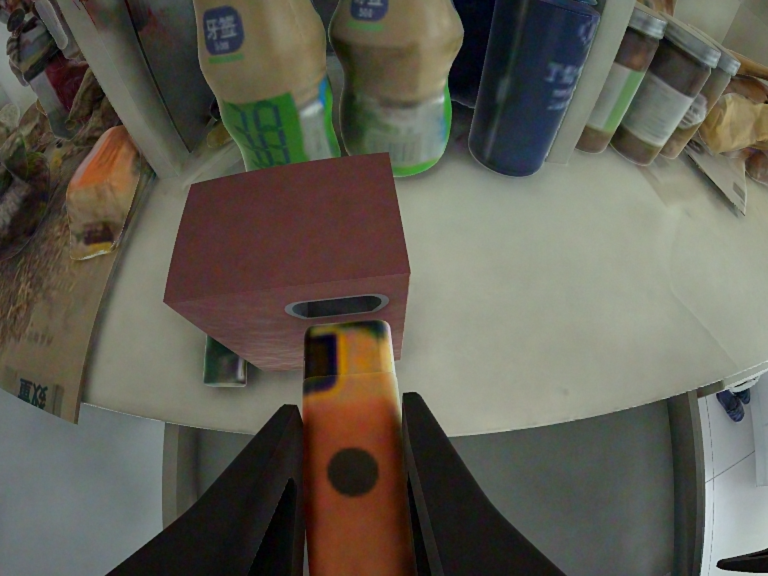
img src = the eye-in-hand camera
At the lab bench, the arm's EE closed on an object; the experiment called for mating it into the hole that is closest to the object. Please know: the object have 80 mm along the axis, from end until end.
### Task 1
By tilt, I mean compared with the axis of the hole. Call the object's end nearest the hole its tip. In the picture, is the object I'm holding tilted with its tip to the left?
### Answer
No

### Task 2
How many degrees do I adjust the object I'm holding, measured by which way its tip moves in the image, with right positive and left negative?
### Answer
-2°

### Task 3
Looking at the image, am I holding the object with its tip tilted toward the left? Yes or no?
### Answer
No

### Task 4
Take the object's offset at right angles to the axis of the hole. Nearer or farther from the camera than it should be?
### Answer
farther

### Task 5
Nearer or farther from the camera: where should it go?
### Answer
nearer

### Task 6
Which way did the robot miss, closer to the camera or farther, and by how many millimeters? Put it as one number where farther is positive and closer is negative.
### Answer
+2.4 mm

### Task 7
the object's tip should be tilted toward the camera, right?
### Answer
yes

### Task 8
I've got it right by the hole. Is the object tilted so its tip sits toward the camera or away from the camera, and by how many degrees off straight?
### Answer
Tip away from the camera, 9°

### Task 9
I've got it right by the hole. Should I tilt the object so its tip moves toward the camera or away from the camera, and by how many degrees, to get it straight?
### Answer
Tip toward the camera, 9°

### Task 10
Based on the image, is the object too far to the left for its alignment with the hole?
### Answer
No

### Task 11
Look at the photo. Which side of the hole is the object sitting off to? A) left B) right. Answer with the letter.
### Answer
B

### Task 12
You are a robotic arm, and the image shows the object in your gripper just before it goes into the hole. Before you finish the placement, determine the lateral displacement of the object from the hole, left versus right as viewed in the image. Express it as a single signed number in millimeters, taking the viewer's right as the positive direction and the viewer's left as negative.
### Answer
+2.2 mm
